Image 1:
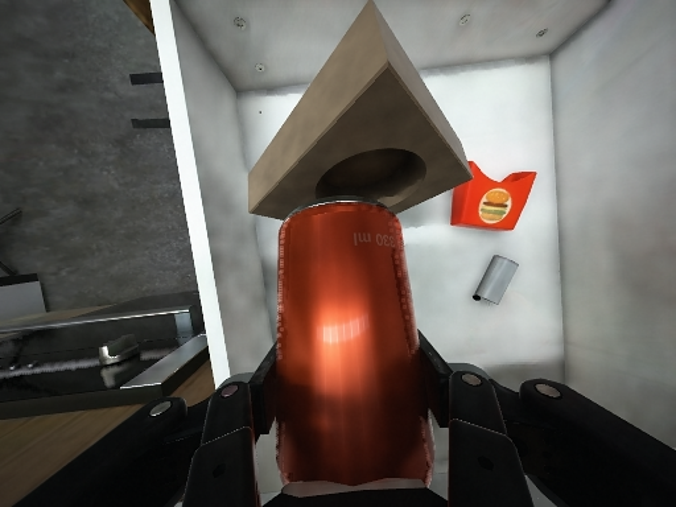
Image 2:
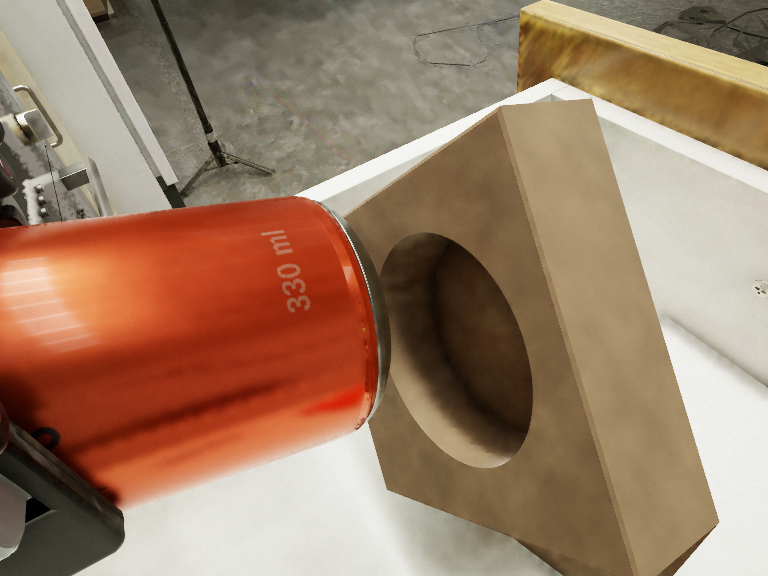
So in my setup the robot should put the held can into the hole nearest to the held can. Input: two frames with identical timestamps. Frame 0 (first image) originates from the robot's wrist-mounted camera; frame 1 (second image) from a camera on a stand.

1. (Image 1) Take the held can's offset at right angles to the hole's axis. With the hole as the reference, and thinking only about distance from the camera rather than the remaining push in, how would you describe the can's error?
Closer to the camera than the target

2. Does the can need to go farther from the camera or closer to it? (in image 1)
Farther from the camera, by 7 mm.

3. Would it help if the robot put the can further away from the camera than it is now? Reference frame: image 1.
Yes

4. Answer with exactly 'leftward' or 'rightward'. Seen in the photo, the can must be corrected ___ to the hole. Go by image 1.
rightward

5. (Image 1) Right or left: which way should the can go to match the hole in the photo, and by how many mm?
Right, 20 mm

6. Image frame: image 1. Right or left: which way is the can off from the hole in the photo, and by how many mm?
Left, 20 mm

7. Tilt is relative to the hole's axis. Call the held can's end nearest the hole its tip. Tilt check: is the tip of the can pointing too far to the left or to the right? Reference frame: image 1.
right
